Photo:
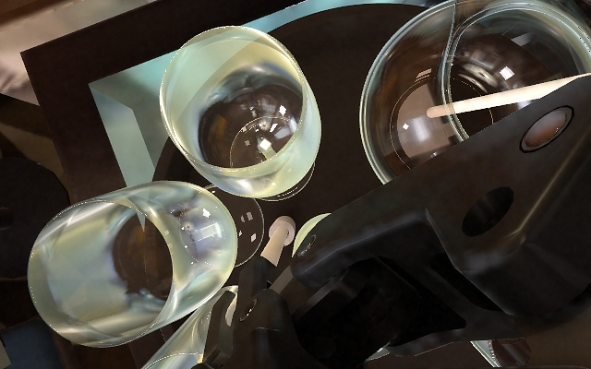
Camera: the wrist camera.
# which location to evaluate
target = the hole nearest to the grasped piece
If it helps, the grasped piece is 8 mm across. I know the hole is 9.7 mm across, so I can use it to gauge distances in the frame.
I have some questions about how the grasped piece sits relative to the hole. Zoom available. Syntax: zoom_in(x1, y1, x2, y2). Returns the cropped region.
zoom_in(230, 170, 330, 270)
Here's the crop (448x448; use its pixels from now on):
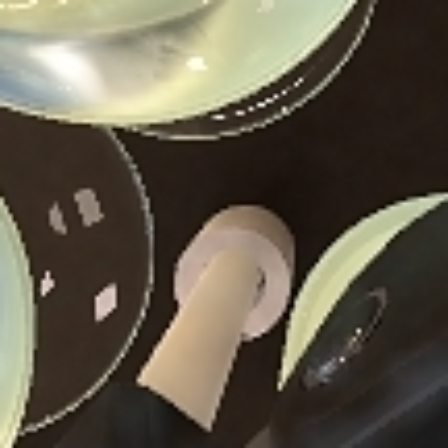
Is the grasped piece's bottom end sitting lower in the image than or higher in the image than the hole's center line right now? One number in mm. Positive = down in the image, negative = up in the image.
-2
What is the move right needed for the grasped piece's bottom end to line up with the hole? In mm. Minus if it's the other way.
0
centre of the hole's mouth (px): (232, 284)
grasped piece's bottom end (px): (233, 275)
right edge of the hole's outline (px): (265, 284)
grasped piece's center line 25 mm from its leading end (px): (224, 294)
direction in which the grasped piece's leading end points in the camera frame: [0.02, -0.01, 1.00]
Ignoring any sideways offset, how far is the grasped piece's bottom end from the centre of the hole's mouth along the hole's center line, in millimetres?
Can't tell exactly from nearly end-on: probably 0 to 12 mm. A side view would help.
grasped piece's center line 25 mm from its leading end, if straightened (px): (226, 291)
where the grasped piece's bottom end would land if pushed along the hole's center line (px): (234, 273)
